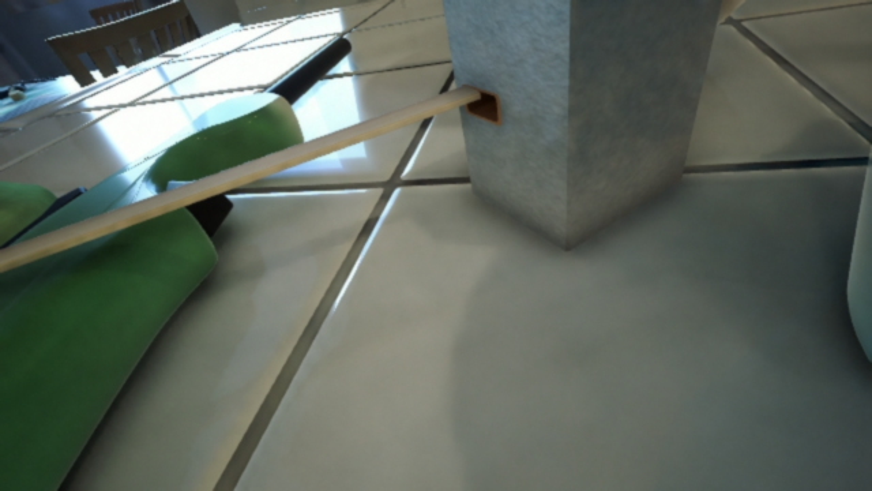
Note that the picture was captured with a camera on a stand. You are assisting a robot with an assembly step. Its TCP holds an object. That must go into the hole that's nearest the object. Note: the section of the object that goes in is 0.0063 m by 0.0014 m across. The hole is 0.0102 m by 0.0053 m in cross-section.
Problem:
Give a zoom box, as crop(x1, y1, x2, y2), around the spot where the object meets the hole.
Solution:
crop(330, 0, 520, 190)
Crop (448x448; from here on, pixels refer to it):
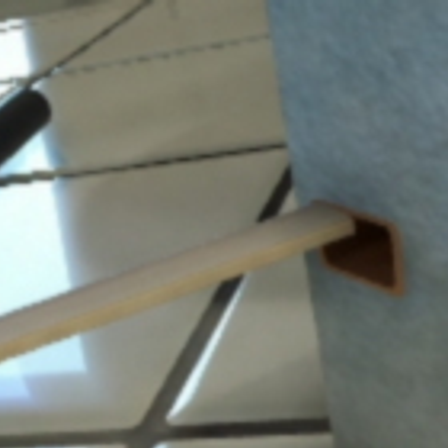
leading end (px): [337, 216]
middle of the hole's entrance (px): [355, 247]
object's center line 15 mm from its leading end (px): [173, 275]
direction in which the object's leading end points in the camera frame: [0.91, -0.39, 0.18]
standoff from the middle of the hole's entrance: 0.5 mm
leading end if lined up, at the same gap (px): [351, 249]
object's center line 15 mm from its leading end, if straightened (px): [185, 282]
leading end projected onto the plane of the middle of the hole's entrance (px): [341, 214]
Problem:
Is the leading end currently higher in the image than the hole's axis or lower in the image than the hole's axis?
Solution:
higher
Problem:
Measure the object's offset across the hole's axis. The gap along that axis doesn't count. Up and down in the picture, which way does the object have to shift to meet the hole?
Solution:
Down
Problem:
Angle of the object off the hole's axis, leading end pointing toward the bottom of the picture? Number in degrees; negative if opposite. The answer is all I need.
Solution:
4
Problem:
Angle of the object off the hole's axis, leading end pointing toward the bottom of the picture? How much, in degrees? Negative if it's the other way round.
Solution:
4
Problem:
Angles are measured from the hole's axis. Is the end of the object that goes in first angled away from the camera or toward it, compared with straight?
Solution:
toward
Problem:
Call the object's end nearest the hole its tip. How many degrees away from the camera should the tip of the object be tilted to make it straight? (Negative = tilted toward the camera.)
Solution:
9°
